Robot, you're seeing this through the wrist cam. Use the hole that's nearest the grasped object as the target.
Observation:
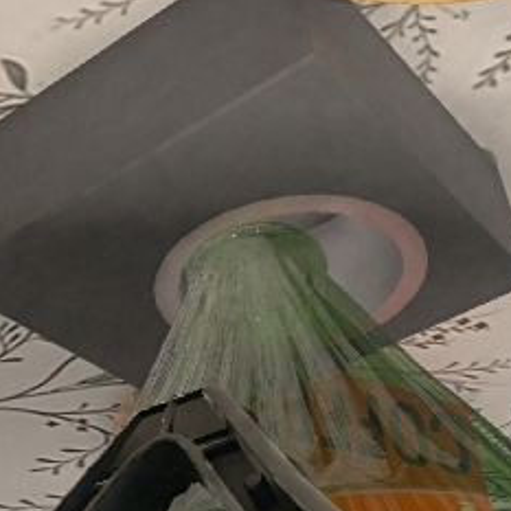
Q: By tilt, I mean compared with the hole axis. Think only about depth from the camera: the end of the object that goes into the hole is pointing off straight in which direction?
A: Away from the camera

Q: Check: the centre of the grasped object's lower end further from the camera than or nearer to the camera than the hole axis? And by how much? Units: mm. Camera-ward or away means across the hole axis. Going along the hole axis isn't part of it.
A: 24.5 mm nearer

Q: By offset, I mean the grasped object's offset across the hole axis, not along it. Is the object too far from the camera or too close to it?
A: Too close to the camera, by 24.5 mm.

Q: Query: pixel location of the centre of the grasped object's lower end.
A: (253, 271)

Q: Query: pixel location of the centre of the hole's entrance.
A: (290, 282)

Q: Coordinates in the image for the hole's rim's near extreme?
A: (281, 213)

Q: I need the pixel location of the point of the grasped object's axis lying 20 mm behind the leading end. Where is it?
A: (266, 347)

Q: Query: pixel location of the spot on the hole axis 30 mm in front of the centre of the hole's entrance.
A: (310, 399)

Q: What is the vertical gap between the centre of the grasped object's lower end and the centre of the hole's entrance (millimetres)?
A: 12.6

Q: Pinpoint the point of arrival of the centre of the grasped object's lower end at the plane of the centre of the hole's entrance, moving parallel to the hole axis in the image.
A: (246, 222)

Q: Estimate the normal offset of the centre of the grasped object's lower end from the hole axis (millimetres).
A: 25.7
